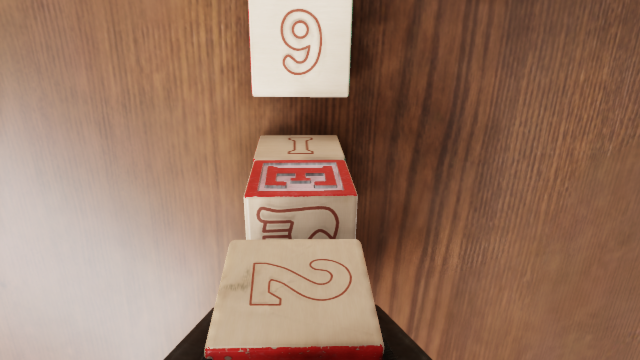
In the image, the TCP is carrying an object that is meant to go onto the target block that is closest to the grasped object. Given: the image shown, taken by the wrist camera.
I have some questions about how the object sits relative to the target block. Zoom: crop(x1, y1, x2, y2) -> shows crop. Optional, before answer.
crop(190, 100, 450, 360)
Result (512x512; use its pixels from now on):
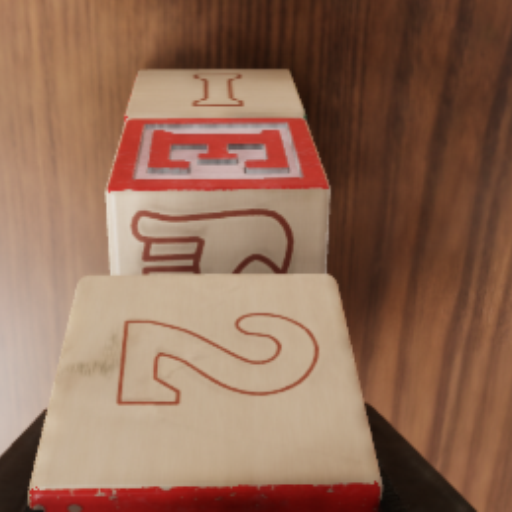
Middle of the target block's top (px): x=219, y=290
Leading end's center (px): x=208, y=369
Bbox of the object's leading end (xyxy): [76, 270, 337, 456]
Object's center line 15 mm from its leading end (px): x=207, y=466
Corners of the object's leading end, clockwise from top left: x=76, y=272, x=337, y=270, x=320, y=452, x=93, y=456
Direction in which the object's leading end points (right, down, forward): [-0.05, -0.47, 0.88]
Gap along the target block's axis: 11.3 mm
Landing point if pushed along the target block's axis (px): x=207, y=319
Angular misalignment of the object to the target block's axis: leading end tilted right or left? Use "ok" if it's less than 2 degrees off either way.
ok
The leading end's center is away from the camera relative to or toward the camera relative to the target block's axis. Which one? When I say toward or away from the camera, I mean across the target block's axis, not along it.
Away
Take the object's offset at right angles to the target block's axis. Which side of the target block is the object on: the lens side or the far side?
the far side
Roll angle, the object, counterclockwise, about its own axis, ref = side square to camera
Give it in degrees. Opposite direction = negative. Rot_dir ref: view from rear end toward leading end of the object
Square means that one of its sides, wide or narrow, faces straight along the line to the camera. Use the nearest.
0
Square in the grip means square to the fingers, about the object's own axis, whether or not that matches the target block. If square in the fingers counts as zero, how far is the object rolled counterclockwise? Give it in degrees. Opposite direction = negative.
1
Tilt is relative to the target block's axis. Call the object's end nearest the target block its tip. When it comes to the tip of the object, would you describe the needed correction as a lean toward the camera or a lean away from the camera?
Away
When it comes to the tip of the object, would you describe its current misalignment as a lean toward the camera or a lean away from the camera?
Toward
